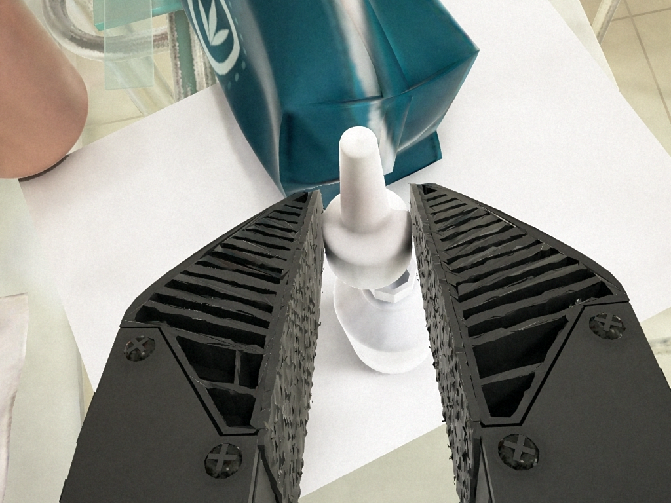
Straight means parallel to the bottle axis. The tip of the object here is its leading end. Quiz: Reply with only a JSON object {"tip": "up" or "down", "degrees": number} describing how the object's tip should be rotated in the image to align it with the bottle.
{"tip": "up", "degrees": 9}
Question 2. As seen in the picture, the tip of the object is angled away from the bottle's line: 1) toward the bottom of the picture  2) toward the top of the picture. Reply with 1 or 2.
1
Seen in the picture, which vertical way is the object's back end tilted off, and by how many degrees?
Up, 9°
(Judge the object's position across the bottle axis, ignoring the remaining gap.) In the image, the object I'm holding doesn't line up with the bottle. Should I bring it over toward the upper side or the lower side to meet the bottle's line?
upper
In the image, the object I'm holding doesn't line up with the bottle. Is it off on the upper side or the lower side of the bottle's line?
lower
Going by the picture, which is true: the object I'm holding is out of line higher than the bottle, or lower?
lower
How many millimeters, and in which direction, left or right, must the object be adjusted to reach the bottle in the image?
5 mm, right
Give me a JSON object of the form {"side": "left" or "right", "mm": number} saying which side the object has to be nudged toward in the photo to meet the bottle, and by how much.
{"side": "right", "mm": 5}
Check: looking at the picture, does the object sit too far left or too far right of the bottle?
Too far left
